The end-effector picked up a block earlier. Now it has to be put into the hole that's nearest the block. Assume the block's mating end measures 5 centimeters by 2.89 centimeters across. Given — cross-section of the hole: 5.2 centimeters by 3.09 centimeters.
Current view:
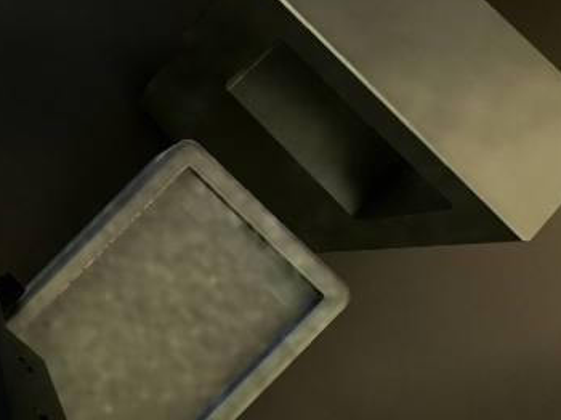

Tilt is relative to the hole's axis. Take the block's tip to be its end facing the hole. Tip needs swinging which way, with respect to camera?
Away from the camera.
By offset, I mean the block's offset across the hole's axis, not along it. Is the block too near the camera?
No
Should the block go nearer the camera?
Yes
